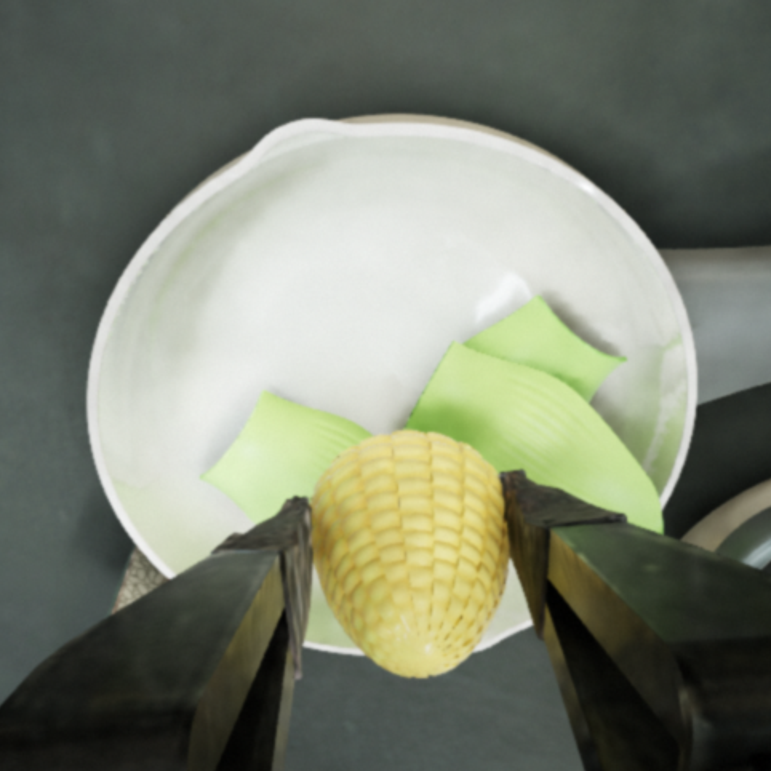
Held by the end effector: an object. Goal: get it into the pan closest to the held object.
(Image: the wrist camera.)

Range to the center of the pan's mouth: 15.7 cm
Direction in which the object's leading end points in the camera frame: [-0.07, -0.54, 0.84]
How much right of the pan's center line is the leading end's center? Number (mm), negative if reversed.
0.7
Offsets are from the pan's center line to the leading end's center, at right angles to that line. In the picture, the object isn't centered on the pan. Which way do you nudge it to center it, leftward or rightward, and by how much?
Leftward, 0.7 mm
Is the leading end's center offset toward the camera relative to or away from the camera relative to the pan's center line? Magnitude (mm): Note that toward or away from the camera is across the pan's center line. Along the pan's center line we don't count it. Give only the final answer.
11.5 mm away
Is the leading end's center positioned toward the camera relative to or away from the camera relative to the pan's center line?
Away
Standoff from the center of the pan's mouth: 6.5 mm
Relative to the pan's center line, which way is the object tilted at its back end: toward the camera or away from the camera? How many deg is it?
0 degrees
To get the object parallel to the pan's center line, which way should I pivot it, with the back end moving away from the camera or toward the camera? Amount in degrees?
0 degrees
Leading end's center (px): [408, 510]
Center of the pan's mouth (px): [398, 443]
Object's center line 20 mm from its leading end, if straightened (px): [415, 579]
